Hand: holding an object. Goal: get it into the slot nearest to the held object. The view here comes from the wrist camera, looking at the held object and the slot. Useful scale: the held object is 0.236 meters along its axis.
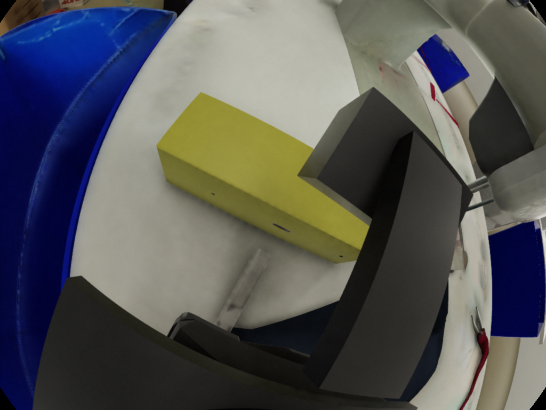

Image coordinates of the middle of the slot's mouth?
(281, 227)
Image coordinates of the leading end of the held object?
(264, 251)
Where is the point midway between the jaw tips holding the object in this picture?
(211, 344)
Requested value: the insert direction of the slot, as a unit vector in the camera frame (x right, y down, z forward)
[0.36, -0.84, 0.40]
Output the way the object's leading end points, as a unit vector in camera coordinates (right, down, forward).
[0.46, -0.82, 0.35]
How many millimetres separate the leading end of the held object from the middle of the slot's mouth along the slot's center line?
18 mm
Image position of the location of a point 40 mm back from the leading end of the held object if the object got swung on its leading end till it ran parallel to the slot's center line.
(240, 309)
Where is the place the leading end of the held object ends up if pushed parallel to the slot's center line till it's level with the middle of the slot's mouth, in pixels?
(274, 226)
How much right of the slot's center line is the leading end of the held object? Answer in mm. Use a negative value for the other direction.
-5
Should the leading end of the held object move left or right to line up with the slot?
Right
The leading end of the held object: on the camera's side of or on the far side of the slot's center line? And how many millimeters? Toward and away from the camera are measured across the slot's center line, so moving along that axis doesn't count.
Far side, 3 mm
